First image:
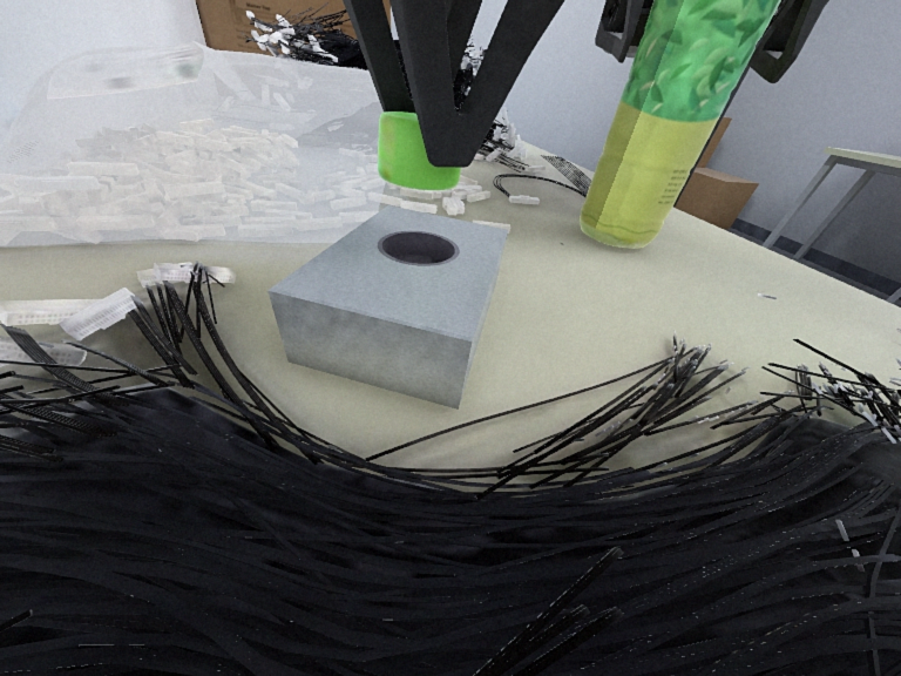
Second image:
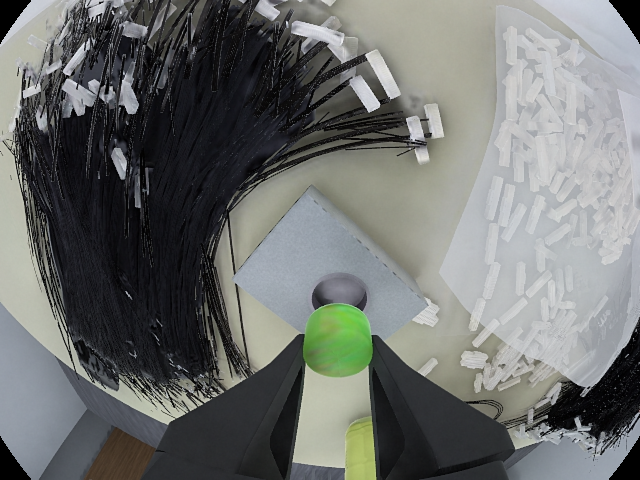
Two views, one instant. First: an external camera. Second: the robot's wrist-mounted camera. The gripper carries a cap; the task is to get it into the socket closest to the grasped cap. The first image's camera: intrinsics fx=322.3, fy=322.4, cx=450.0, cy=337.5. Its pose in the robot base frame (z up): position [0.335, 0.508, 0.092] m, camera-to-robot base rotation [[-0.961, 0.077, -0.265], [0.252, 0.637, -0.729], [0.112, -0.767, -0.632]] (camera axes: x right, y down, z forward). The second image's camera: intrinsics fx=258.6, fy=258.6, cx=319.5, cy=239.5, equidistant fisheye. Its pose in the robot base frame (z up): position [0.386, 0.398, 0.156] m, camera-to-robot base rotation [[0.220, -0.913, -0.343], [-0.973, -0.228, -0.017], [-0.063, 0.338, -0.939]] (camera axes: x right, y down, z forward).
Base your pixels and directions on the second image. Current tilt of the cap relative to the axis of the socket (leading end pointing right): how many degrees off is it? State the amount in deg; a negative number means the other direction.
0
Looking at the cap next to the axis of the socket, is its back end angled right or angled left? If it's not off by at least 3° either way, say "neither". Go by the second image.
neither
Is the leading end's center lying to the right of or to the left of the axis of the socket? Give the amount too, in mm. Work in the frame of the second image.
left, 0.7 mm
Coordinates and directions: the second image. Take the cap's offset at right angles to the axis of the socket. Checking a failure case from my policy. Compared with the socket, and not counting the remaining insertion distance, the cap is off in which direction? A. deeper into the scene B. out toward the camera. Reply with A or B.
B
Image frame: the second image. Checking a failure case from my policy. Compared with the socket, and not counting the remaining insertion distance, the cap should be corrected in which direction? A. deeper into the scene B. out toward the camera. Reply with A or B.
A
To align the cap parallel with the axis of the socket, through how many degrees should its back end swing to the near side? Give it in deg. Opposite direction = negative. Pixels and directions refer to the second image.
1
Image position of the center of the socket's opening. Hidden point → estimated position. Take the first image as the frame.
(419, 246)
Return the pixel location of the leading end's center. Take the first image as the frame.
(418, 178)
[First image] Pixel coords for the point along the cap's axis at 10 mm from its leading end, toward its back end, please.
(420, 148)
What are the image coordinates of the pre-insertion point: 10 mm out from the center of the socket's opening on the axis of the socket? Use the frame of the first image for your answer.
(420, 223)
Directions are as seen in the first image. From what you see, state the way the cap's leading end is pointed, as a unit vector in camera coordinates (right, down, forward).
[-0.13, 0.77, 0.62]
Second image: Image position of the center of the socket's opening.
(339, 300)
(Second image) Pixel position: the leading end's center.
(337, 328)
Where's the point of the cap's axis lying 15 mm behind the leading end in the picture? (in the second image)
(337, 350)
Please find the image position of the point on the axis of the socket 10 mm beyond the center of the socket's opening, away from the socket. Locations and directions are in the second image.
(339, 310)
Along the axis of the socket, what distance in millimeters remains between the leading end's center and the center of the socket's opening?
27.7 mm
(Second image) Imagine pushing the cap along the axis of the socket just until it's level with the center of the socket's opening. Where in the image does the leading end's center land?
(338, 297)
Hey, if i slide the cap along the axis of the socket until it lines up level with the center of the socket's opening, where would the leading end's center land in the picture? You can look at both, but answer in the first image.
(415, 248)
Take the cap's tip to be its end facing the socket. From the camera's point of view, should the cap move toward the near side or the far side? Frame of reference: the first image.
Toward the far side.
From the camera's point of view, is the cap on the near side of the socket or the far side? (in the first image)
The near side.
